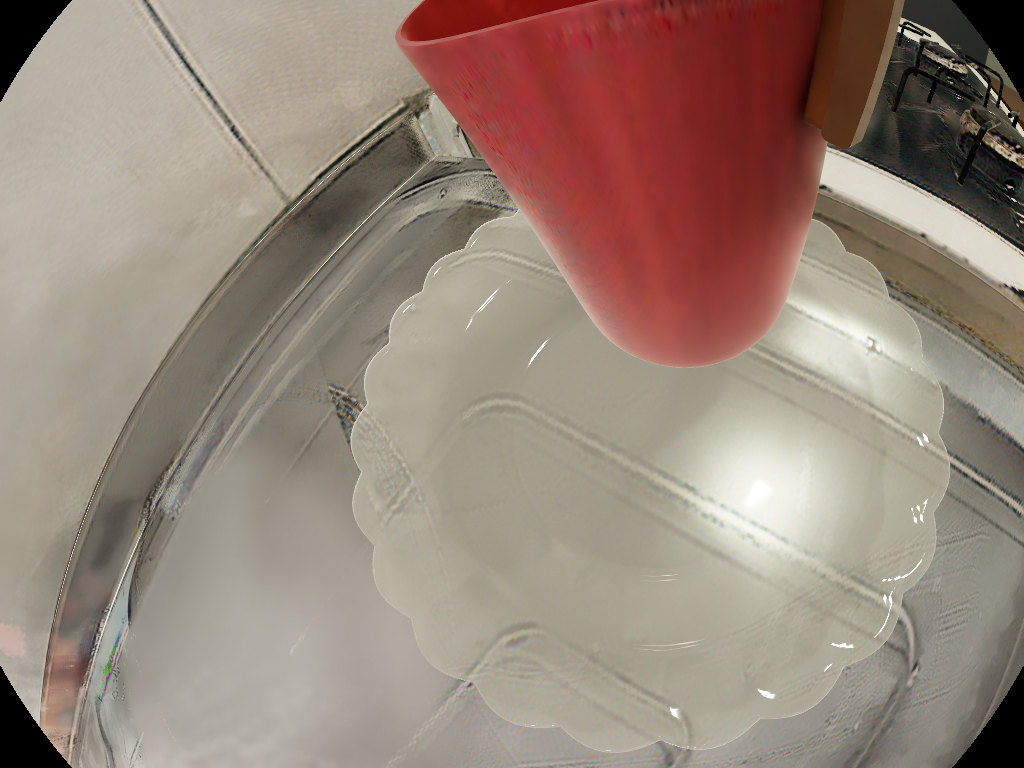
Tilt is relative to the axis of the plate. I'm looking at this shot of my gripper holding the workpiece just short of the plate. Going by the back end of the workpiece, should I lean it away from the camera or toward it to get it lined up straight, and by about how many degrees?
Away from the camera, 9°
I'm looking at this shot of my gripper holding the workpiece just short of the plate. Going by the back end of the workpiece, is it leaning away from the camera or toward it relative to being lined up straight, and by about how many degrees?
Toward the camera, 9°
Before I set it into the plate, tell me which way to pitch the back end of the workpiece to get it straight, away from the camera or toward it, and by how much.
Away from the camera by 9°
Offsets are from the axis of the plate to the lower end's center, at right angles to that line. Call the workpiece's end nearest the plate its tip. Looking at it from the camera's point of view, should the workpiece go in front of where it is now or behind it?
front
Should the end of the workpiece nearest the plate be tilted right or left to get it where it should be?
left
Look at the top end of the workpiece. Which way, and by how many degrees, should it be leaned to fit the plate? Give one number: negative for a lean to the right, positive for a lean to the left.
-7°
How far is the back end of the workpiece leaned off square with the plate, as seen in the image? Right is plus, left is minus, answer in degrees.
-7°
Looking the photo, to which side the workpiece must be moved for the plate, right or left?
Left
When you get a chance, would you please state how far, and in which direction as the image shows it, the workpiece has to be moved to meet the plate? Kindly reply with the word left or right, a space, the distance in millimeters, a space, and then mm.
left 4.8 mm
